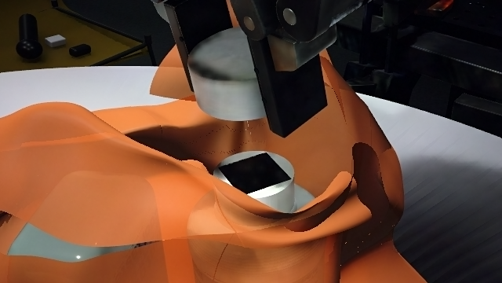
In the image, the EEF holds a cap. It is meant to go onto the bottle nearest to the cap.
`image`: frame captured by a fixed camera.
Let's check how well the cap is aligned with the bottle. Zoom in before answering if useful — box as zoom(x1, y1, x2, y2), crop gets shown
zoom(140, 20, 400, 280)
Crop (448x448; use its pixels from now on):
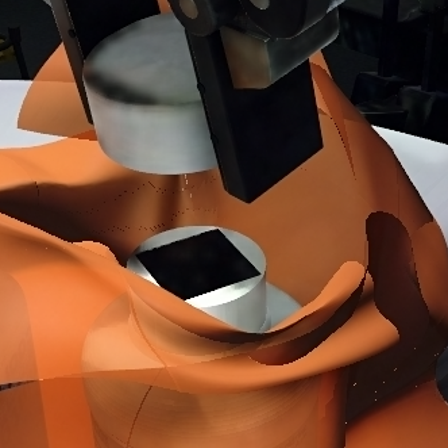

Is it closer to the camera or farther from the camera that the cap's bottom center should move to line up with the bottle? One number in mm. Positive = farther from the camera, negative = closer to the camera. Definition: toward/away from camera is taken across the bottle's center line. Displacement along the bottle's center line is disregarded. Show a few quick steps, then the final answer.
Bottom at (190, 118), bottle at (195, 264)
Gap along the axis ≈ 33.8 mm
Pushed straight on, it lands at (198, 253)
Its miss has a component of 10.6 px farther from the camera
Scale that way ≈ 2.61 px/mm
Offset = 10.6 / 2.61 = 4.1 mm
=> -4.1

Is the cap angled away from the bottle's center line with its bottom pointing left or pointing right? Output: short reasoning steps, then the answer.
Bottom at (190, 118)
10 mm back along its center line: (183, 76)
If it were straight, that would be at (188, 74)
The difference has a component of 5.3 px left
At about 4.99 px/mm, that's 5.3 / 4.99 = 1.1 mm
Its back end leans asin(1.1 / 10) = 6° that way, so its bottom points right
=> Right

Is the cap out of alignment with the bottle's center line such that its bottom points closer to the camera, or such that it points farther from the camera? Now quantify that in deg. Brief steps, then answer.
Bottom at (190, 118)
10 mm back along its center line: (183, 76)
If it were straight, that would be at (188, 74)
The difference has a component of 1.4 px closer to the camera
At about 2.14 px/mm, that's 1.4 / 2.14 = 0.7 mm
Its back end leans asin(0.7 / 10) = 4° that way, so its bottom points farther from the camera
=> 4° farther
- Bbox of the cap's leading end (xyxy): [97, 70, 284, 174]
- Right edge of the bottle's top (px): (266, 260)
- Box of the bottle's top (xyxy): [126, 226, 265, 307]
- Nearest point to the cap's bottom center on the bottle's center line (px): (187, 128)
